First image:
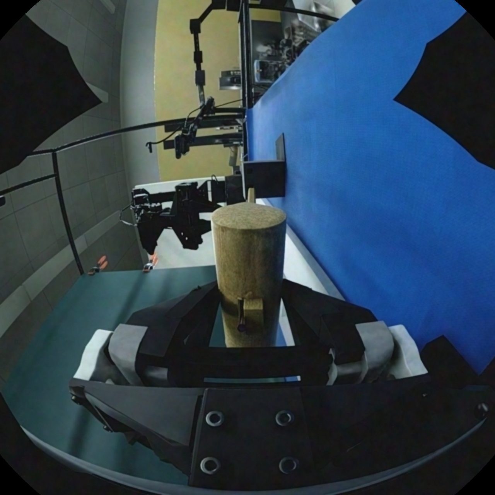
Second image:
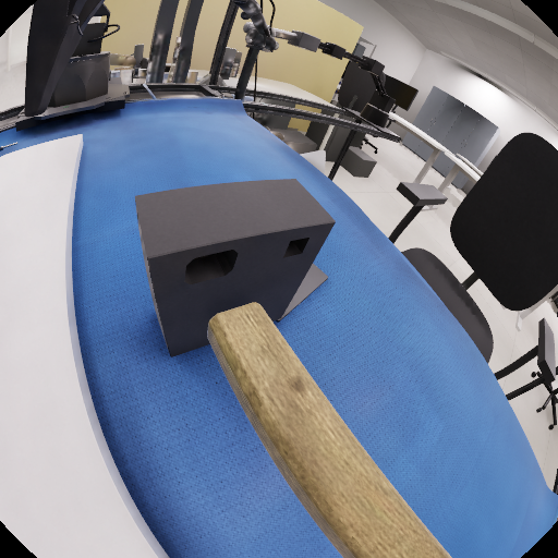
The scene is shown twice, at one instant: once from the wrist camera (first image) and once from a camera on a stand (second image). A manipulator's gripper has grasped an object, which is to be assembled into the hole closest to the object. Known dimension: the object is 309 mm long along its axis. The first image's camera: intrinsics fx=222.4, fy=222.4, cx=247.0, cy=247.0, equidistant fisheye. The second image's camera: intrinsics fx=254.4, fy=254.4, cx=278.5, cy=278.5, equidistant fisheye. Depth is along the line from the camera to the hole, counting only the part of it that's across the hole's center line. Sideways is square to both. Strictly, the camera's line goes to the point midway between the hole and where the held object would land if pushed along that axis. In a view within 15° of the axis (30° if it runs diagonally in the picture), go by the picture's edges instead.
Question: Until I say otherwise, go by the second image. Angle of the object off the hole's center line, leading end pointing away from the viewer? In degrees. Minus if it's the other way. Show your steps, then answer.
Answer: If it were straight, the object would be seen about 67° from end-on
It's seen about 59° from end-on
Its tail end leans 67 - 59 = 8° toward the viewer, so its leading end points away from the viewer
=> 8
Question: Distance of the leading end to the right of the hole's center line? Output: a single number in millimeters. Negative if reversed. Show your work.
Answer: Leading end at x=232, y=319, hole at x=211, y=267
Gap along the axis ≈ 19.9 mm
Pushed straight in, it lands at x=208, y=268
Its miss has a component of 2.5 px to the left
Scale that way ≈ 3.01 px/mm
Offset = 2.5 / 3.01 = 0.8 mm
=> -0.8
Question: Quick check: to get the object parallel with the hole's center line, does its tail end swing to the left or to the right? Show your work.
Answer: Leading end at x=232, y=319
50 mm back along its center line: x=331, y=474
If it were straight, that would be at x=320, y=473
The difference has a component of 9.1 px to the right
At about 4.07 px/mm, that's 9.1 / 4.07 = 2.2 mm
Its tail end leans asin(2.2 / 50) = 3° that way, so its leading end points to the left
=> left
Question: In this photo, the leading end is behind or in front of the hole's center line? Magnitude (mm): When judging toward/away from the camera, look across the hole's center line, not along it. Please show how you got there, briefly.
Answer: The second image: leading end at x=232, y=319, hole at x=211, y=267
The first image: leading end at x=252, y=192, hole at x=250, y=189
Let g be the gap along the axis, d the offset away from the second image's camera, and s the offset to the right in the second image
s ≈ -0.8 mm
In the second image it looks 16.2 mm out along the axis: 0.81 g + 0.58 d = 16.2
In the first image it looks -0.3 mm across the axis (right is positive): 0.99 d + 0.15 s = -0.3
Solving: g = 20.1 mm, d = -0.2 mm
=> in front, 0.2 mm
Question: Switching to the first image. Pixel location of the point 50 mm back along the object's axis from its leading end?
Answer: x=252, y=199
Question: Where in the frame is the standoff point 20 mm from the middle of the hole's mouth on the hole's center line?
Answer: x=252, y=191
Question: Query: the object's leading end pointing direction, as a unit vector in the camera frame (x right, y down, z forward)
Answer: [0.02, -0.48, 0.88]
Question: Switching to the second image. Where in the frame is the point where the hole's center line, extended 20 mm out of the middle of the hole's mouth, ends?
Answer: x=235, y=318
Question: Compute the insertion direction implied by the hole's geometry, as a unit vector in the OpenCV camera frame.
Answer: [-0.48, -0.76, 0.44]
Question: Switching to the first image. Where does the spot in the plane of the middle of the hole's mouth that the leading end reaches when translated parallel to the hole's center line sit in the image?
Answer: x=250, y=189
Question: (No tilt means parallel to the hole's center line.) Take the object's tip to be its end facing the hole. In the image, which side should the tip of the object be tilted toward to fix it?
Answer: Left
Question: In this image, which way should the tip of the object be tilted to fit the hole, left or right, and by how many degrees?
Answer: Left, 7 degrees
